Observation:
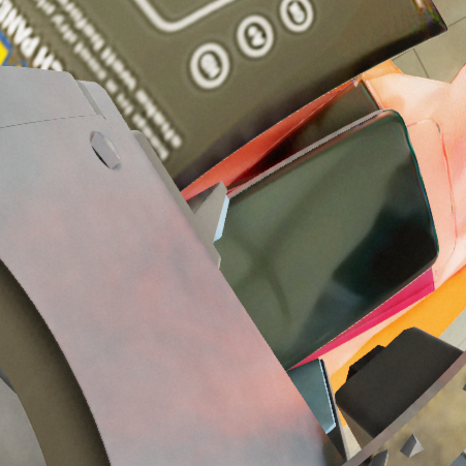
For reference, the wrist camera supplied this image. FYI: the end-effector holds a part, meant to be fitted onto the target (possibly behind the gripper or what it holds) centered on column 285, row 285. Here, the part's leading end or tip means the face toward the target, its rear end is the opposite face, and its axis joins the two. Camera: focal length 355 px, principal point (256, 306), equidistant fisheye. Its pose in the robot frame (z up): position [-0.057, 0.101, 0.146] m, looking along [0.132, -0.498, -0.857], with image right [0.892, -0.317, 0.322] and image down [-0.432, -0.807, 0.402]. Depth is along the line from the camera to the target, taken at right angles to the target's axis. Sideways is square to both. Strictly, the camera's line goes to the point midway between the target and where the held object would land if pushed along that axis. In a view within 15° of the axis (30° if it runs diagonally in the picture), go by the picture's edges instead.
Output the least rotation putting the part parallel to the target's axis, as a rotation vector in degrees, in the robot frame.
[2, -3, 0]
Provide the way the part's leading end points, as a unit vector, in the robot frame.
[-0.05, -0.04, -1.00]
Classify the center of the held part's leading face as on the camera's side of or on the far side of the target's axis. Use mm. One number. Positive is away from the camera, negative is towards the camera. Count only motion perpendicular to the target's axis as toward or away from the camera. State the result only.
-7.5
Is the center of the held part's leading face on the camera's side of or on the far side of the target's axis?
camera's side
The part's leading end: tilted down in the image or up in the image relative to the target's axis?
down
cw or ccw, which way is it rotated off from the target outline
ccw
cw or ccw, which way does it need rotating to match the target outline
cw
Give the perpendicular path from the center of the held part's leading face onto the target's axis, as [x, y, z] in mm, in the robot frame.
[-0.9, -8.9, 0.0]
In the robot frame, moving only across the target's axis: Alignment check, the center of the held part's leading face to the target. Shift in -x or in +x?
-x
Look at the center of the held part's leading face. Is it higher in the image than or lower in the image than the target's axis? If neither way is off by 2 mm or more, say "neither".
higher
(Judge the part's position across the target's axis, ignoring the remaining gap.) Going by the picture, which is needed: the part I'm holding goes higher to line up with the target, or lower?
lower
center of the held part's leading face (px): (286, 271)
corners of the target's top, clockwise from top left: (48, 279), (412, 127), (434, 292), (159, 437)
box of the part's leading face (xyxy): [76, 111, 428, 421]
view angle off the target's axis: 32°
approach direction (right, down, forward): [-0.32, -0.40, 0.86]
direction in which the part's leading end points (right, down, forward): [-0.35, -0.35, 0.87]
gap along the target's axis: 6.1 mm
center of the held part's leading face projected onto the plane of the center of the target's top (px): (281, 267)
